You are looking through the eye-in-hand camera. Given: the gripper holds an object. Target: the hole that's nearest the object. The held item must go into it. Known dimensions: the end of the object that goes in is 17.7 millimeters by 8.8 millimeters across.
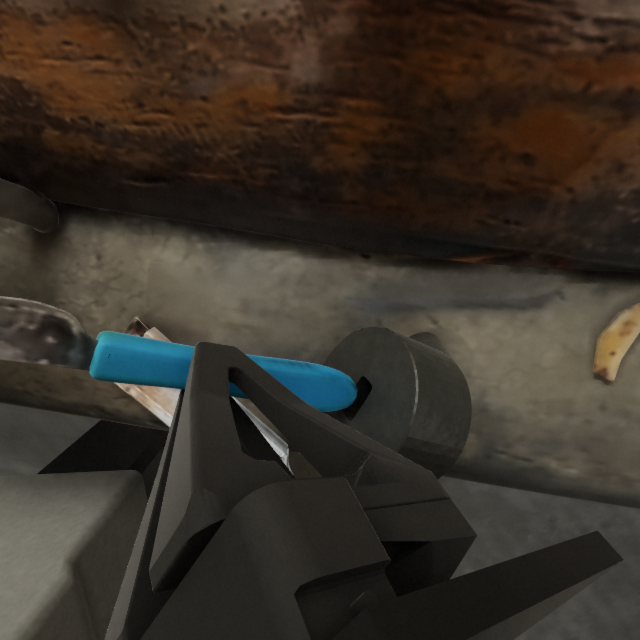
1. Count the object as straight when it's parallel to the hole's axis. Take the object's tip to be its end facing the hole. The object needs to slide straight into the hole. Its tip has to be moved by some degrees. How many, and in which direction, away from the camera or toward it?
2 degrees, toward the camera.
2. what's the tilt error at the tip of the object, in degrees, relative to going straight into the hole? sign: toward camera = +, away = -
-2°
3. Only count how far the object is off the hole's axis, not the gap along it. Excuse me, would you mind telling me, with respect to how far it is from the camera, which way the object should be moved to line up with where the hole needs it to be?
Nearer the camera
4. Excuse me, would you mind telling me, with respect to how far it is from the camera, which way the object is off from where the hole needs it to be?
Too far from the camera
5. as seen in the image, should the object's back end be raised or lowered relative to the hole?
it should be raised.
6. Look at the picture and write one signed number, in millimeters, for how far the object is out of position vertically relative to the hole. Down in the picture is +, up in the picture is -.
-1.4 mm
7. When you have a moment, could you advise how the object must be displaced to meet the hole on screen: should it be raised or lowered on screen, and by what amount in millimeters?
Lowered, 1.4 mm
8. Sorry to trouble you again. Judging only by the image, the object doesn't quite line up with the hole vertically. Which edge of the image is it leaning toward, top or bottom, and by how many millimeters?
Top, 1.4 mm
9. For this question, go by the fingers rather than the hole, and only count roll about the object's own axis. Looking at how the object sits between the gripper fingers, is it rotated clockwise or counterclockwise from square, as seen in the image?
Counterclockwise
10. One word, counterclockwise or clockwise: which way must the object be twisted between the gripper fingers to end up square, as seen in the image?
clockwise
